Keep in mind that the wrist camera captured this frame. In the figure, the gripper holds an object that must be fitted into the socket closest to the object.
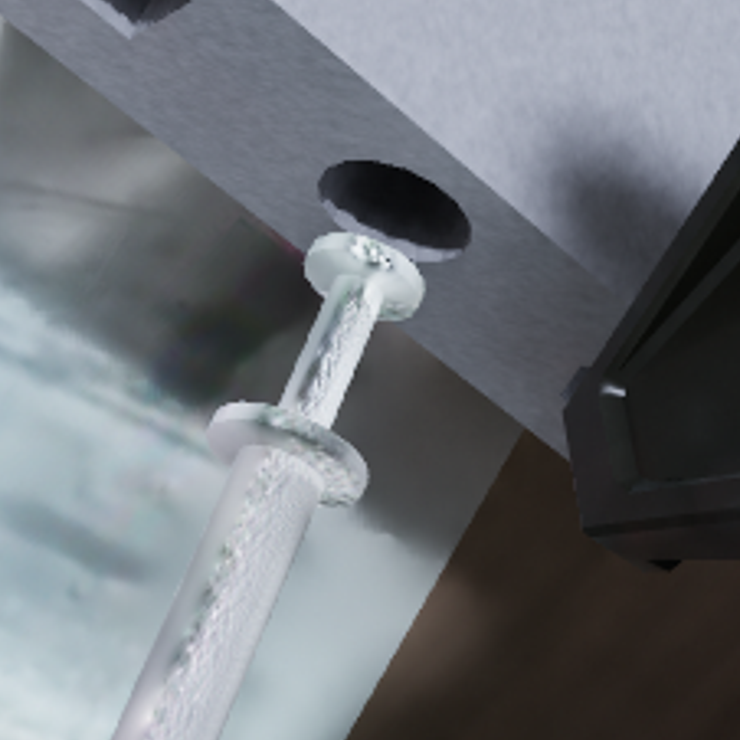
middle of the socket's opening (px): [393, 212]
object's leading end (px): [367, 270]
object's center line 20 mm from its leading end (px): [277, 478]
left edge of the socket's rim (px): [318, 179]
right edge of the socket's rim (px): [469, 245]
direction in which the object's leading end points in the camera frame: [0.36, -0.83, 0.43]
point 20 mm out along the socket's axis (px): [308, 407]
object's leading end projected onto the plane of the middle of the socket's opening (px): [402, 189]
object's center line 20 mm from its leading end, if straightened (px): [276, 479]
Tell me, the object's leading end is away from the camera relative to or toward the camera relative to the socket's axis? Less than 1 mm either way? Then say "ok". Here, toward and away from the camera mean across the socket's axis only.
toward
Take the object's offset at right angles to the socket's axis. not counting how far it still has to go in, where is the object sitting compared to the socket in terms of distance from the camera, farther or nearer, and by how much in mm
nearer, 3.9 mm
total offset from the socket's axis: 0.39 cm
